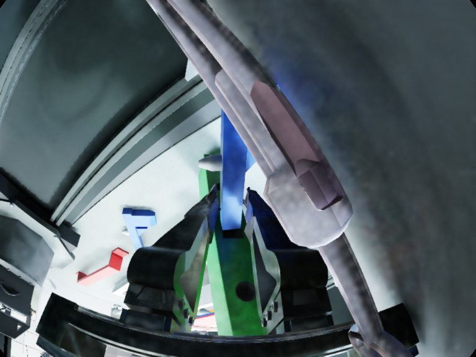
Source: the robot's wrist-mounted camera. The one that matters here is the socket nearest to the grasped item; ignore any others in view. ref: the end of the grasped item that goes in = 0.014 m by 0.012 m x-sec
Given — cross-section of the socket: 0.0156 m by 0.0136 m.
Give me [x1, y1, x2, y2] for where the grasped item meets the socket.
[180, 150, 280, 250]
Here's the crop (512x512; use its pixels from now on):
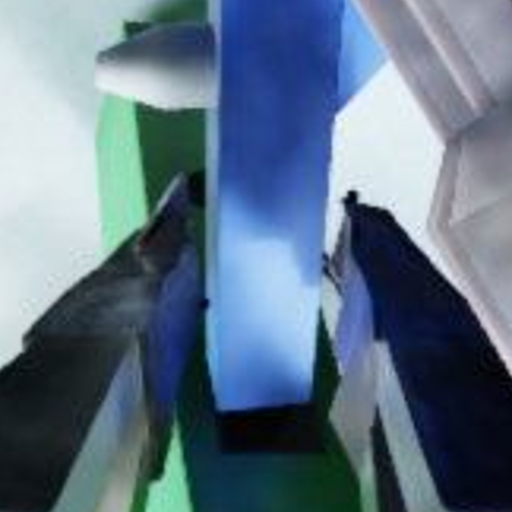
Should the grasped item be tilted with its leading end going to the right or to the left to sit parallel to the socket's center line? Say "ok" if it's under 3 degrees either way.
left
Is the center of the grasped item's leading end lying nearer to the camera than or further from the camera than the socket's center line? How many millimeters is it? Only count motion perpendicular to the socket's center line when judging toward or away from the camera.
1.5 mm further
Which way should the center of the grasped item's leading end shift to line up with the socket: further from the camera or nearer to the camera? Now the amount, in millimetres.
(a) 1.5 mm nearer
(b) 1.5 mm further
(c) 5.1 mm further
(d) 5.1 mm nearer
a
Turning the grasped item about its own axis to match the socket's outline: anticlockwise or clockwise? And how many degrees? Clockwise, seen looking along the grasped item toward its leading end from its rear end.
2 degrees anticlockwise
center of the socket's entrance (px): (266, 414)
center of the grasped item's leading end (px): (257, 379)
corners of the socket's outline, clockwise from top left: (211, 377), (305, 381), (323, 451), (224, 450)
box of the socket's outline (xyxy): [211, 377, 323, 451]
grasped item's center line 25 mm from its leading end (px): (262, 250)
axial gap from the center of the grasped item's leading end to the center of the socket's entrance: 4.8 mm
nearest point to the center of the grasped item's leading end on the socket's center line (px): (275, 395)
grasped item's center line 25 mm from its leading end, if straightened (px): (308, 265)
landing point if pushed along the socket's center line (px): (249, 398)
